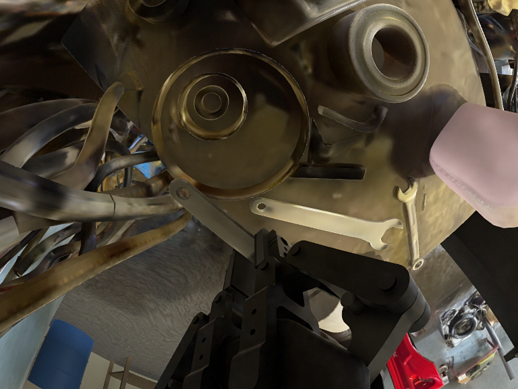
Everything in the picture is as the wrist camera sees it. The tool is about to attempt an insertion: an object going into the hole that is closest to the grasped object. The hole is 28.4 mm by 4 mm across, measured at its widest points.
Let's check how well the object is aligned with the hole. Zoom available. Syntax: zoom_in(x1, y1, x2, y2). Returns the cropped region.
zoom_in(180, 200, 360, 380)
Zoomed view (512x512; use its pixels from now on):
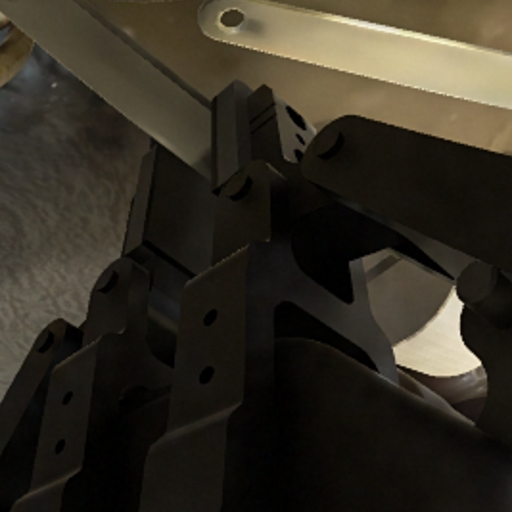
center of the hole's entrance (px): (386, 263)
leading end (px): (378, 267)
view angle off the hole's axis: 43.5°
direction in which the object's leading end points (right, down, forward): [0.69, 0.64, 0.34]
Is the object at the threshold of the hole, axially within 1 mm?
no
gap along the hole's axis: 6.7 mm
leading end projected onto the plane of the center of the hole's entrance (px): (392, 274)
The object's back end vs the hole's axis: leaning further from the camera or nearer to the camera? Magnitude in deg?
0.0°
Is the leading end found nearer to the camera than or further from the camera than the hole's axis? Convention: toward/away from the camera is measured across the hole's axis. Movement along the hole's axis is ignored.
nearer
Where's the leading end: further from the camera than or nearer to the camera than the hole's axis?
nearer
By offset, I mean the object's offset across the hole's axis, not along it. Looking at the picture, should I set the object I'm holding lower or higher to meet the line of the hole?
higher
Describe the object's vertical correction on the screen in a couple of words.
Move it up
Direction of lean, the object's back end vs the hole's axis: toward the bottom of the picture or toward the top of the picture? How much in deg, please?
up, 5.3°
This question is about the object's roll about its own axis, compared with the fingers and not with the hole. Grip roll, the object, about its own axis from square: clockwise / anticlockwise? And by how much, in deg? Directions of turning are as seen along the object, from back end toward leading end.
clockwise, 6.4°
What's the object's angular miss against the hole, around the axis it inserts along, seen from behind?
4.4 degrees clockwise
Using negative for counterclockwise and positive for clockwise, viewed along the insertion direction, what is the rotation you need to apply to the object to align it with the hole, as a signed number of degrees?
-4.4°
